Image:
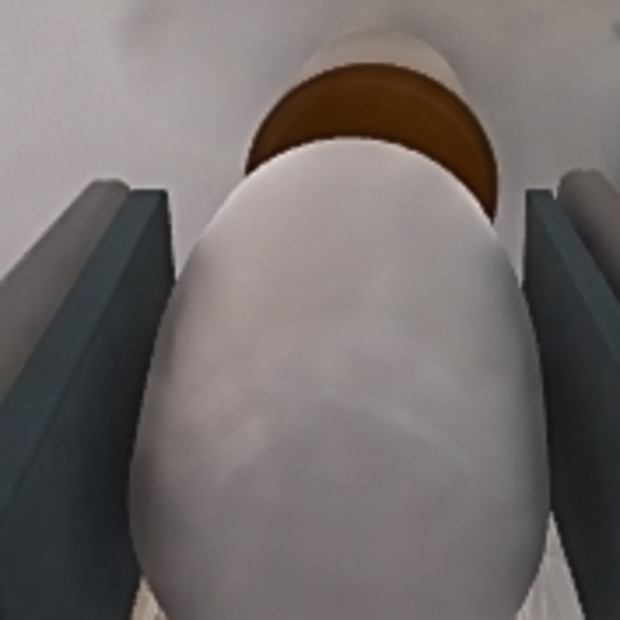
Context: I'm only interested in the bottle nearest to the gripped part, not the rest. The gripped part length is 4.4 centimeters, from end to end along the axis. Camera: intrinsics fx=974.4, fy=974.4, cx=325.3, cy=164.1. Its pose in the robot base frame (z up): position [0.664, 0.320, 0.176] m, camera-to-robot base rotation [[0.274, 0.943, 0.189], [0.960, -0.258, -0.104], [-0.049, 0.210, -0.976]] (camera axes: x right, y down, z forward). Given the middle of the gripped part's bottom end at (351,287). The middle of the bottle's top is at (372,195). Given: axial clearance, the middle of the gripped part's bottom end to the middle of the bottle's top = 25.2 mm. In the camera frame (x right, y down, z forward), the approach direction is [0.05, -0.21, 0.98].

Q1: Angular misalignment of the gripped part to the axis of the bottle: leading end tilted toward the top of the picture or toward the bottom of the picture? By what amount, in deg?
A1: 0.7° down
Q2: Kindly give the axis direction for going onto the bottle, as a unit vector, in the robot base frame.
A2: [0.00, 0.00, -1.00]
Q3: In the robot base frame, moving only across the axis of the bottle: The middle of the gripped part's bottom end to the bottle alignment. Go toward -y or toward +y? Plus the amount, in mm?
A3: 2.7 mm +y
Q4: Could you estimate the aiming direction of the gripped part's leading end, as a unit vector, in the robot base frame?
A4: [0.01, -0.01, -1.00]
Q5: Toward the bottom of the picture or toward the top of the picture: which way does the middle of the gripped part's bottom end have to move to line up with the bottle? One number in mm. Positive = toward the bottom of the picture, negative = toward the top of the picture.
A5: -2.9
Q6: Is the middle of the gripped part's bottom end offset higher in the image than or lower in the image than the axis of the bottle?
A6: lower
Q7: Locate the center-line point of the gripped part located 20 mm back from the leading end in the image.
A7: (345,371)
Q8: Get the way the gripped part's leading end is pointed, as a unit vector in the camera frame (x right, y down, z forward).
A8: [0.05, -0.20, 0.98]
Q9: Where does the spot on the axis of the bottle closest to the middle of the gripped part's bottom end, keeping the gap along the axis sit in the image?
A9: (371,258)
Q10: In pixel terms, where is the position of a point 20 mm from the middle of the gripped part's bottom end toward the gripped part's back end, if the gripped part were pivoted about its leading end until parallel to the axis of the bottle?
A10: (344,373)
